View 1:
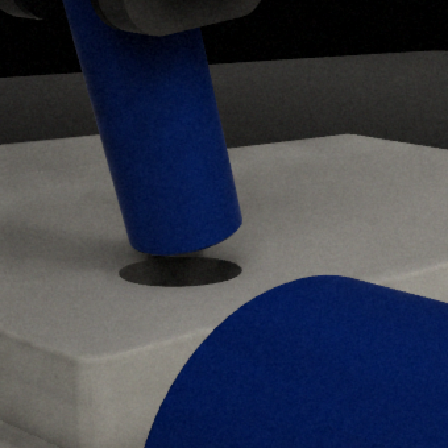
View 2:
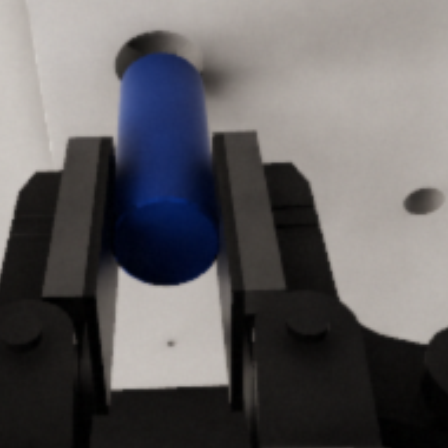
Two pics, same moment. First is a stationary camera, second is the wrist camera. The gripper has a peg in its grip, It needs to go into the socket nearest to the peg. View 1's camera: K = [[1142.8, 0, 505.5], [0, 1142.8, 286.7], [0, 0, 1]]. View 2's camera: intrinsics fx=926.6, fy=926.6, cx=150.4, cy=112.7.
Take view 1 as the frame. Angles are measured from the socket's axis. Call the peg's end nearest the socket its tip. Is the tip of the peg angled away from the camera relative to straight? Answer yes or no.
yes
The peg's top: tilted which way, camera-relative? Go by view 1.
Toward the camera.
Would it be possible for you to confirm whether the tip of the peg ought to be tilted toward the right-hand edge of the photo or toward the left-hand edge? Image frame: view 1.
It ought to be tilted toward the left-hand edge.
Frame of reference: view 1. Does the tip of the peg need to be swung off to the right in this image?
No.
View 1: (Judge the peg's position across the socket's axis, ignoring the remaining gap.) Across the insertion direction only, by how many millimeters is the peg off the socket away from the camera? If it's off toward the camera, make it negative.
+1.2 mm
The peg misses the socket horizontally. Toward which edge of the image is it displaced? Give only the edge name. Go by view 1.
right
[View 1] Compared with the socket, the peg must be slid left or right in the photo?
Left
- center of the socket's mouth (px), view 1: (181, 270)
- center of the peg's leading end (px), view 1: (187, 232)
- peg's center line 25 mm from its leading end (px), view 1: (144, 63)
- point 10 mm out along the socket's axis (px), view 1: (178, 201)
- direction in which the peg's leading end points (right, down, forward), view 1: [0.10, 0.88, 0.46]
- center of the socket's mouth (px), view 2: (158, 65)
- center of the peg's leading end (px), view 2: (161, 89)
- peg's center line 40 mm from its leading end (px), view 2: (164, 209)
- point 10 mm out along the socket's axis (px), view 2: (160, 100)
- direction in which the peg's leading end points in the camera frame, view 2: [0.00, -0.48, 0.88]
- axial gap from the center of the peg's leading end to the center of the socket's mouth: 5.3 mm
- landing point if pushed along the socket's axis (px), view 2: (160, 71)
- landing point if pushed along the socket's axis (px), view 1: (188, 268)
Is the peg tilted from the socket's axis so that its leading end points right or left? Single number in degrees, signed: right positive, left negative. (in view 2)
1
